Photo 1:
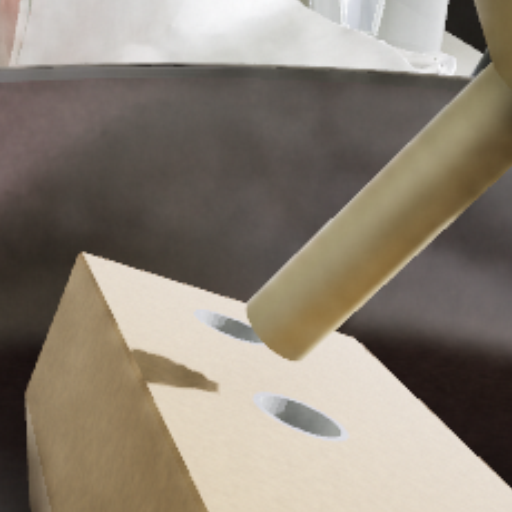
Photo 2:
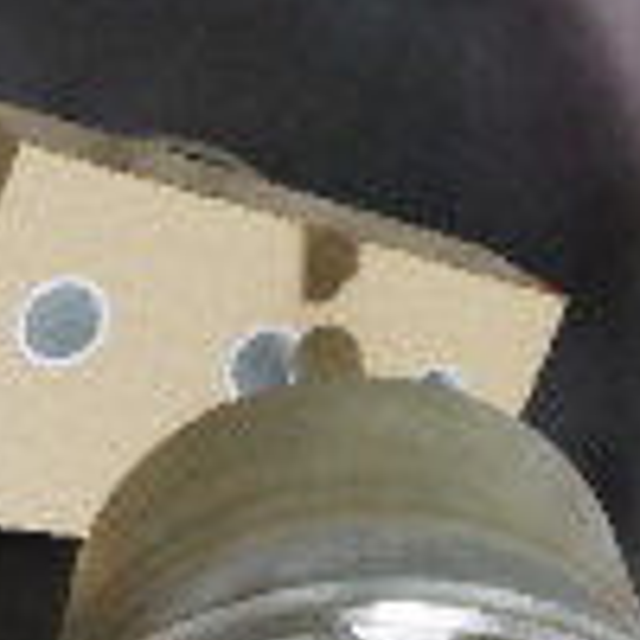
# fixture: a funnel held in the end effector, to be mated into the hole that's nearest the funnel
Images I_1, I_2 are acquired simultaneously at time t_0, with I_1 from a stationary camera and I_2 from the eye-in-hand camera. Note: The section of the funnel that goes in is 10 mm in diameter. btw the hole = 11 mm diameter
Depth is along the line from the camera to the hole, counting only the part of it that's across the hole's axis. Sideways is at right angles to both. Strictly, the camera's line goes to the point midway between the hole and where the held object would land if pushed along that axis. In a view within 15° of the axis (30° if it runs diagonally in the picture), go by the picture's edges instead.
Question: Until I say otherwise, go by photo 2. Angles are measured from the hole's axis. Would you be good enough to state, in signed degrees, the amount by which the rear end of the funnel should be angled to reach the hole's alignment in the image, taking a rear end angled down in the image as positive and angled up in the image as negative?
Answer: -21°
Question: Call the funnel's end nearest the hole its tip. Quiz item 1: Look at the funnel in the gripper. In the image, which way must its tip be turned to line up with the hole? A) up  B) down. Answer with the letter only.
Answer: B
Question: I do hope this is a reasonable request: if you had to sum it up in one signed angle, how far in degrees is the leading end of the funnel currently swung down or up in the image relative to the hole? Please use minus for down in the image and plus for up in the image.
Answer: +21°
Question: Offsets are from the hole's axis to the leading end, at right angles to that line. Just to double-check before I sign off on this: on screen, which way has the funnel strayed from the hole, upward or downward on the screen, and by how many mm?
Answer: Upward, 7 mm
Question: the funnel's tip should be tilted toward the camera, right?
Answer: yes
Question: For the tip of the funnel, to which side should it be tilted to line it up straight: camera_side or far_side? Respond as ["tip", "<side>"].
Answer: ["tip", "camera_side"]
